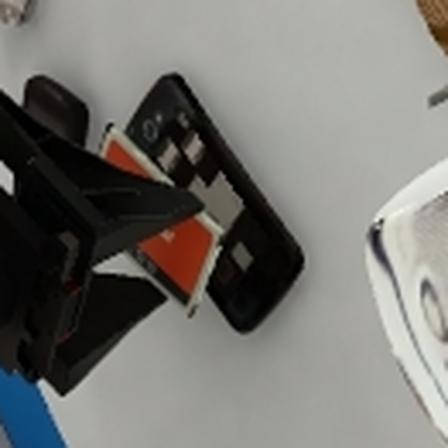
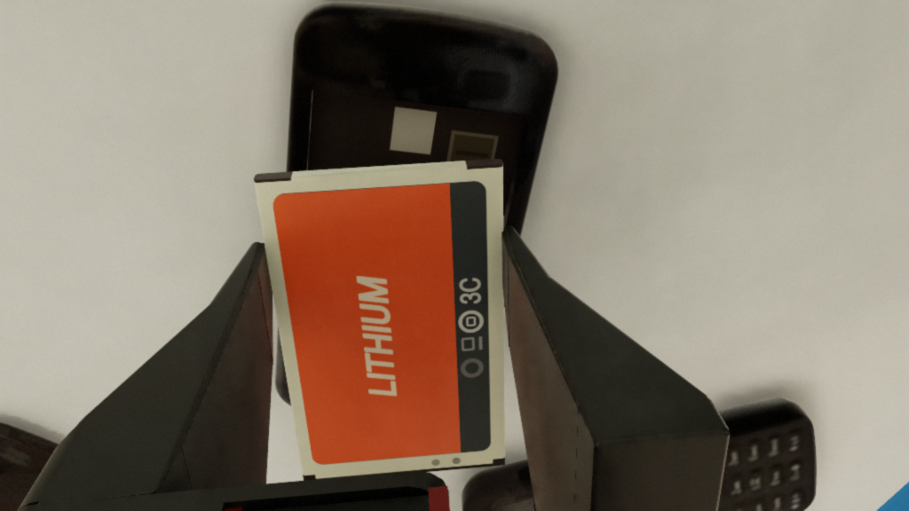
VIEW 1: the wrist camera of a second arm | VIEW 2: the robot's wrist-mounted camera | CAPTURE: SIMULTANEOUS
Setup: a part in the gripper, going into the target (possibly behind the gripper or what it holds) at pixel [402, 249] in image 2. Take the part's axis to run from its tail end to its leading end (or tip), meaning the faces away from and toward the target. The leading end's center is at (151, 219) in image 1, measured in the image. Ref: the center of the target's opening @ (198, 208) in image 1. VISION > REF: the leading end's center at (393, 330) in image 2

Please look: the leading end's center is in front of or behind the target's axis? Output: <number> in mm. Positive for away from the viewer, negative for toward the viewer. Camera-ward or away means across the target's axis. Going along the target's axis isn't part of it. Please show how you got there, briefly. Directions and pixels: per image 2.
Image 2: leading end at (393, 330), target at (402, 249)
Image 1: leading end at (151, 219), target at (198, 208)
Let g be the gap along the axis, d the offset away from image 2's camera, and s the offset to the right in image 2
s ≈ -2.9 mm
In image 2 it looks 20.3 mm out along the axis: 0.51 g + 0.86 d + 0.01 s = 20.3
In image 1 it looks 25.0 mm out along the axis: 0.74 g + 0.36 d + 0.57 s = 25.0
Solving: g = 34.5 mm, d = 3.2 mm
Final answer: 3.2

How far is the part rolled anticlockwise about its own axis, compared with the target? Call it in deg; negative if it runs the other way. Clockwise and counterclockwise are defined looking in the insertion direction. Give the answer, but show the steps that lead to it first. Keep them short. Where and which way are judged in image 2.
Across its leading end, its midline runs from (282, 338) to (502, 322)
Matched to the target, that would run from (281, 321) to (500, 339)
So it's rolled about 11° anticlockwise
Final answer: 11

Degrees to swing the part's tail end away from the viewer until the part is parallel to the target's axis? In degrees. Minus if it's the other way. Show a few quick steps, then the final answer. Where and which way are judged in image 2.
Leading end at (393, 330)
10 mm back along its center line: (394, 352)
If it were straight, that would be at (394, 355)
The difference has a component of 2.6 px toward the viewer
At about 3.3 px/mm, that's 2.6 / 3.3 = 0.8 mm
Its tail end leans asin(0.8 / 10) = 5° that way, so its leading end points away from the viewer
Final answer: 5

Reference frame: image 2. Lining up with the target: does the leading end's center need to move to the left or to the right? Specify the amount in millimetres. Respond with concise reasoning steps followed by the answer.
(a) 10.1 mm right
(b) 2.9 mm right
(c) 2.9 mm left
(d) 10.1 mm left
Leading end at (393, 330), target at (402, 249)
Gap along the axis ≈ 34.4 mm
Pushed straight in, it lands at (392, 259)
Its miss has a component of 10.0 px to the left
Scale that way ≈ 3.48 px/mm
Offset = 10.0 / 3.48 = 2.9 mm
Final answer: b

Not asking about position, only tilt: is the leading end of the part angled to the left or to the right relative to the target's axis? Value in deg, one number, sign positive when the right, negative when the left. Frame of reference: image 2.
0
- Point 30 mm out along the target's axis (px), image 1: (159, 225)
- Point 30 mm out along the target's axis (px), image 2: (404, 309)
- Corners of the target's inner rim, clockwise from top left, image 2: (310, 88), (531, 116), (473, 375), (292, 361)
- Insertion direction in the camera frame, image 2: [-0.08, -0.52, 0.85]
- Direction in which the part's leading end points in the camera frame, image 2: [-0.09, -0.45, 0.89]
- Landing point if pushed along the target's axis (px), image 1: (197, 200)
